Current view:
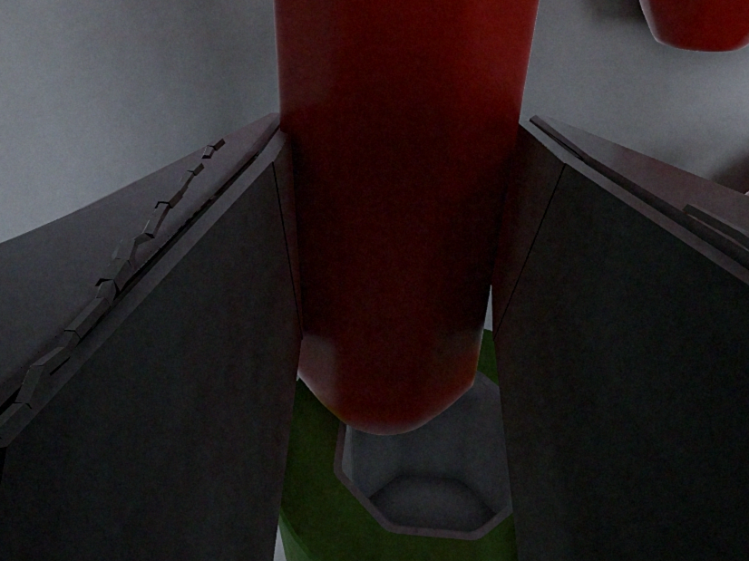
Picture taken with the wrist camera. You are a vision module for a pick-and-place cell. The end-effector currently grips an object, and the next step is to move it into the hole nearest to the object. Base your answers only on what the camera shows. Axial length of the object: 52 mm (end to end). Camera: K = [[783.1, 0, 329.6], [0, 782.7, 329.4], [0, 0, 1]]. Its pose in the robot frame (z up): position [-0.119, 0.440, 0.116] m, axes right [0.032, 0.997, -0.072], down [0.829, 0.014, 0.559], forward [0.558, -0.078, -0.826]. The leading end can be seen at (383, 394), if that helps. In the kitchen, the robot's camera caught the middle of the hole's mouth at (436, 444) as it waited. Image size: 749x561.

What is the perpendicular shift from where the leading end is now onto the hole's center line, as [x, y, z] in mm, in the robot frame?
[1.4, 5.3, 5.3]
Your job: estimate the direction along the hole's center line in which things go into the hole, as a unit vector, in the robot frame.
[0.97, 0.00, -0.26]
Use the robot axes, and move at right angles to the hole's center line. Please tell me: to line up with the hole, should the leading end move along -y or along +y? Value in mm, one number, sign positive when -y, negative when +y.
-5
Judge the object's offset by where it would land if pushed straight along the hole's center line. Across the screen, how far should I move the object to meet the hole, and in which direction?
6 mm to the right
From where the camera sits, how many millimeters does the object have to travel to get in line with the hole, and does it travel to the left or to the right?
6 mm, to the right
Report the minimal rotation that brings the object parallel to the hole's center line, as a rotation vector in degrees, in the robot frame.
[1, 6, 2]
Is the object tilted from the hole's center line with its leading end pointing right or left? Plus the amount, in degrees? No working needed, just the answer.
2° left
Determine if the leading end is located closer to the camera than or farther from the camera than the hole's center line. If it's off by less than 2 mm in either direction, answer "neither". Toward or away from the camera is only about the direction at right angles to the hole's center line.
Farther
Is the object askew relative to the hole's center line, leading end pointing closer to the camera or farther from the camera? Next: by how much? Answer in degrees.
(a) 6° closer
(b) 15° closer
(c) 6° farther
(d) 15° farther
a
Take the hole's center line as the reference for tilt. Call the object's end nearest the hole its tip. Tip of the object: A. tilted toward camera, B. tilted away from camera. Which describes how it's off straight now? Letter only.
A
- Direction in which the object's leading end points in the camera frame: [0.01, 0.73, 0.68]
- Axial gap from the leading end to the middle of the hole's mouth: 1 mm
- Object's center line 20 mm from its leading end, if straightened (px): (383, 252)
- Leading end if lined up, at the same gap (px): (436, 441)
